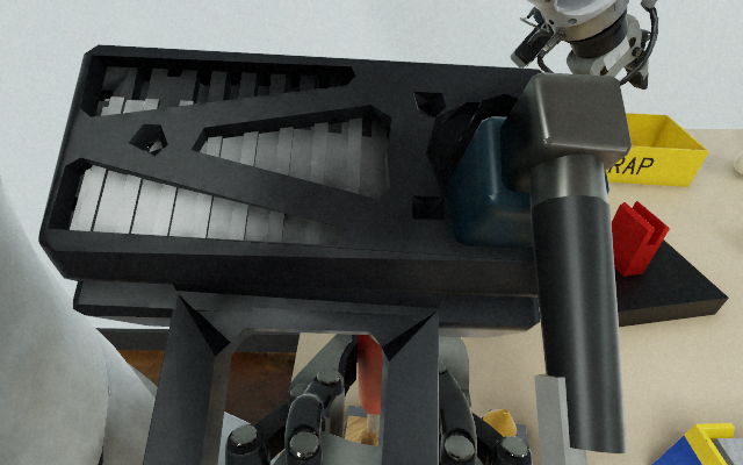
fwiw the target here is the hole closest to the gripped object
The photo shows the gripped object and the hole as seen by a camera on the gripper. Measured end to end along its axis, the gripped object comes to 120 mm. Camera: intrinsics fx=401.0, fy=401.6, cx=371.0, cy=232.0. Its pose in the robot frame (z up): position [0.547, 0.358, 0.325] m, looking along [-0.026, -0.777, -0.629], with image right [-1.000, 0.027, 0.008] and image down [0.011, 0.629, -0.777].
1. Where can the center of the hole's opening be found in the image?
[366, 439]
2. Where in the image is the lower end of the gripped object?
[374, 426]
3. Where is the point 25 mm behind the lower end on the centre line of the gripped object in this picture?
[374, 409]
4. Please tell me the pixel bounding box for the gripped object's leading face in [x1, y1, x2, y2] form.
[367, 419, 380, 433]
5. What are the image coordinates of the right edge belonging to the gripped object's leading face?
[380, 426]
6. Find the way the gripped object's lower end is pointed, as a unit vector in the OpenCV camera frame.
[-0.01, 0.72, 0.70]
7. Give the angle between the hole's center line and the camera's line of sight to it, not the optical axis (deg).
24
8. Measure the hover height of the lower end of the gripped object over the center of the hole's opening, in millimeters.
25
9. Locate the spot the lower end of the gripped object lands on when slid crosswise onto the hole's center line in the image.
[366, 421]
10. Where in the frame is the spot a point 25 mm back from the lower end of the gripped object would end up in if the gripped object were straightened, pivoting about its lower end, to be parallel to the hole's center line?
[374, 405]
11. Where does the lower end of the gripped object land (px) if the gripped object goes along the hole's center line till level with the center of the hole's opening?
[373, 443]
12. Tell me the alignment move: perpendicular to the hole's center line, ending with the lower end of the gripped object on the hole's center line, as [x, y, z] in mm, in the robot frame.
[4.5, -3.0, 0.0]
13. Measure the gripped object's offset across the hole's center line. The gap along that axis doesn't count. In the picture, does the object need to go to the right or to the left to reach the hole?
It needs to go to the left.
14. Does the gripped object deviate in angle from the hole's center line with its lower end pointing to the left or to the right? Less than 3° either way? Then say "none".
none
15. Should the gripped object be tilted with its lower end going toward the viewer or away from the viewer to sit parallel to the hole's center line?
Toward
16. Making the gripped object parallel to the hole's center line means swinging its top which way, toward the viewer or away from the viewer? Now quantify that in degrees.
5° away
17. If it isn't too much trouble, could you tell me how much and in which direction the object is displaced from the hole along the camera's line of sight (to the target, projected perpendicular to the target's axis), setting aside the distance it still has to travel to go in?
3 mm toward the camera
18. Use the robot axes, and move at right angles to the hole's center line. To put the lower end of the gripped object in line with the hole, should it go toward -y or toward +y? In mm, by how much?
3 mm -y
